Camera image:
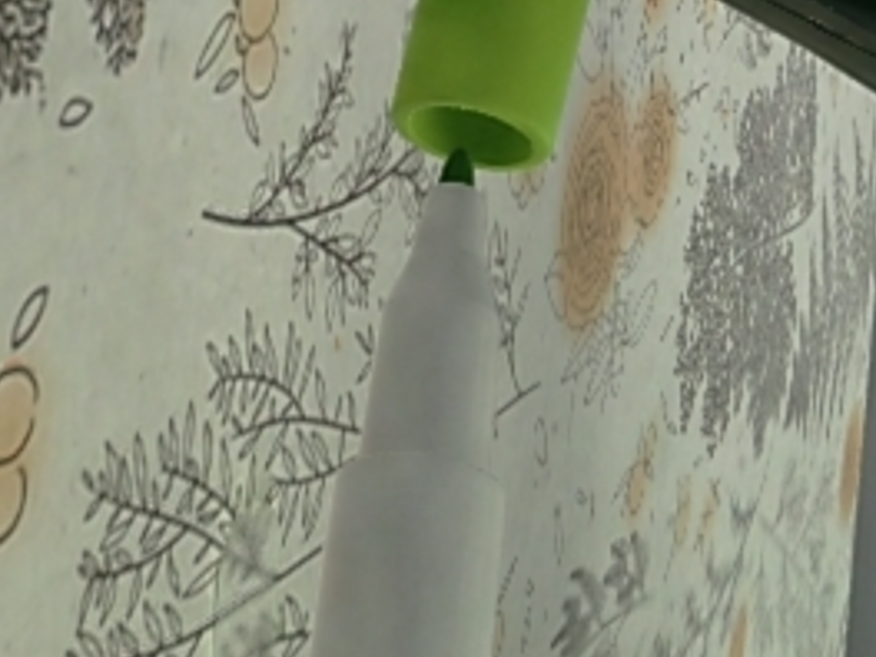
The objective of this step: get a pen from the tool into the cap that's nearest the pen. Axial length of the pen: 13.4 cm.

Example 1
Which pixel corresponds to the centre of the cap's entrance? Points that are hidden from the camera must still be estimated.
(470, 135)

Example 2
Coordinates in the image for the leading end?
(460, 148)

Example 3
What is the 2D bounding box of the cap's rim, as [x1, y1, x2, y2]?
[409, 107, 532, 162]

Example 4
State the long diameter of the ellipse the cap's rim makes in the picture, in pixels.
127

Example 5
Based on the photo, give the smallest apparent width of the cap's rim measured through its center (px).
48

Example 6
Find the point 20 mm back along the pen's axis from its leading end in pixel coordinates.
(426, 431)

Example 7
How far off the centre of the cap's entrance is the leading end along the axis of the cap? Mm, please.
1.6 mm

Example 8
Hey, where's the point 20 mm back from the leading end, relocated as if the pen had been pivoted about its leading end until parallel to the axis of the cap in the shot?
(386, 443)

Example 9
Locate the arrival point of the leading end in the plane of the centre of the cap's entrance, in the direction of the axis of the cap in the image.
(466, 125)

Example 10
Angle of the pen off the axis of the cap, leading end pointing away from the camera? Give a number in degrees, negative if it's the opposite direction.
+10

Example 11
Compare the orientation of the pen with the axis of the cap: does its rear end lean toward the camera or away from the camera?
Toward

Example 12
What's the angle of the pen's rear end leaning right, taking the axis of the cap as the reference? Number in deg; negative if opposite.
+6
